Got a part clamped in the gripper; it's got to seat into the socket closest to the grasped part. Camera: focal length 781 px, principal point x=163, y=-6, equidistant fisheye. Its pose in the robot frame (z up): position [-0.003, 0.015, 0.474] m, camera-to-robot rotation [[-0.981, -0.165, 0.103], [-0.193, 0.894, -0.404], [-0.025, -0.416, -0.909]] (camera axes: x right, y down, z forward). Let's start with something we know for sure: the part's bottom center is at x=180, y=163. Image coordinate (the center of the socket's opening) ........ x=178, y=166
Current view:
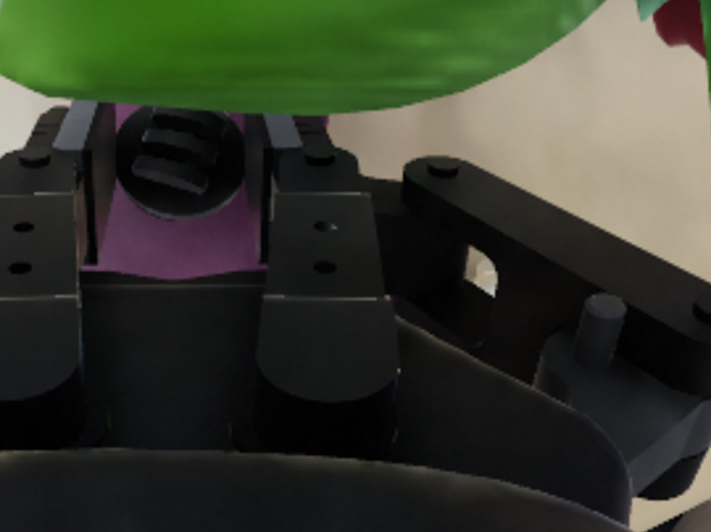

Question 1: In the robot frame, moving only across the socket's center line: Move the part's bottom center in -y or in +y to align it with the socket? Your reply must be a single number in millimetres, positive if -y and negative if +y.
3.5

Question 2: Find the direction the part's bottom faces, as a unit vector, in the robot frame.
[-0.01, 0.01, -1.00]

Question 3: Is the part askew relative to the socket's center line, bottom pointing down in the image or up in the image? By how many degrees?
Down, 1 degree

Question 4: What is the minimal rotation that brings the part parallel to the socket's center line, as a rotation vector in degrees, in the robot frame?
[-1, -1, 0]

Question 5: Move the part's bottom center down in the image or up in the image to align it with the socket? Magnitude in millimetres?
Up, 3.7 mm

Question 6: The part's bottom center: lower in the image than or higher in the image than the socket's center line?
Lower

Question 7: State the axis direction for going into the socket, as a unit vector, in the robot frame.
[0.00, 0.00, -1.00]

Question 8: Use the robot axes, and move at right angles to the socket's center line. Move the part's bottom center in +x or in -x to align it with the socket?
+x

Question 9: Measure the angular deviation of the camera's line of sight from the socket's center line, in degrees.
12 degrees

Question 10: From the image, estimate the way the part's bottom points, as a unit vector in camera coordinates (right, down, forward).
[0.03, 0.43, 0.90]

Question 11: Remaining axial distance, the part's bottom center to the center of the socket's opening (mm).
Hard to tell when looking along the axis: roughly 17 to 37 mm. A side view would help.

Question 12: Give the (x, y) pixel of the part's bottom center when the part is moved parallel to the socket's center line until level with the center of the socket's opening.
x=180, y=181
